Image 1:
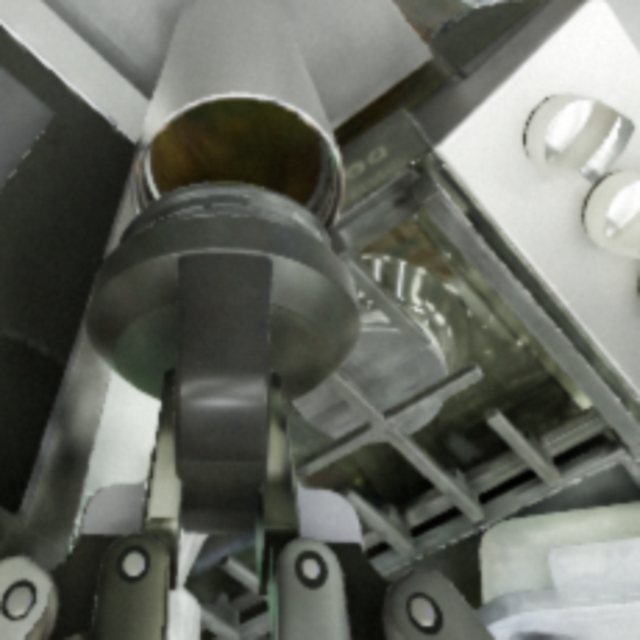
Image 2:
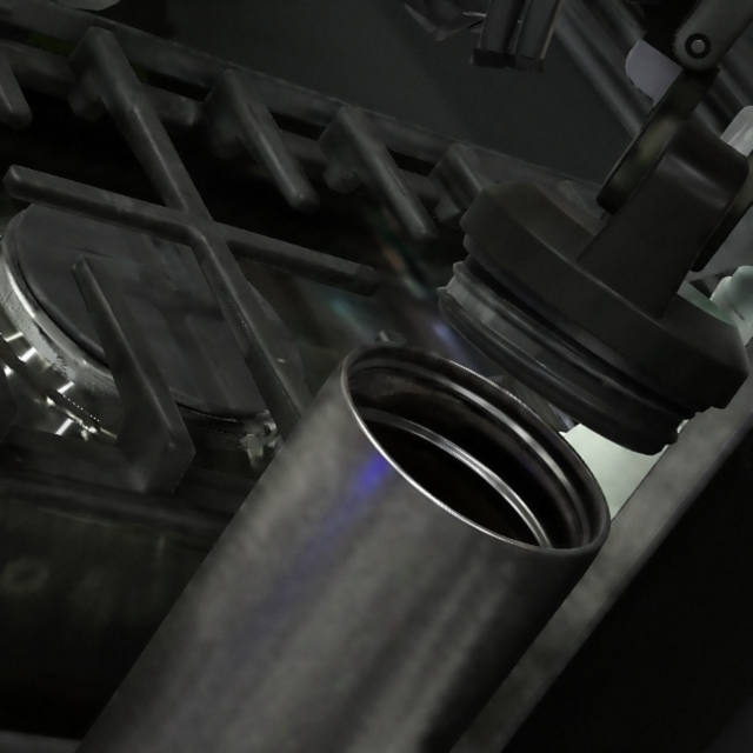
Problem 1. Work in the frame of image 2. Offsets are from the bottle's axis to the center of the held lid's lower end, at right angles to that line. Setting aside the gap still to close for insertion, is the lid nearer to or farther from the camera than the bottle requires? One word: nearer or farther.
farther

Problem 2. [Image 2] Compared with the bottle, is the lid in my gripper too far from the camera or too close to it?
It's too far from the camera.

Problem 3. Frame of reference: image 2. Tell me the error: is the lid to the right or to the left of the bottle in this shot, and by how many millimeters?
To the right, 4.0 millimeters

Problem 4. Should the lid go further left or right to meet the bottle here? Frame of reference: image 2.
left

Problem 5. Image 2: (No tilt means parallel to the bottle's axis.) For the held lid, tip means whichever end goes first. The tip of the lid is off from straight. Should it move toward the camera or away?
away
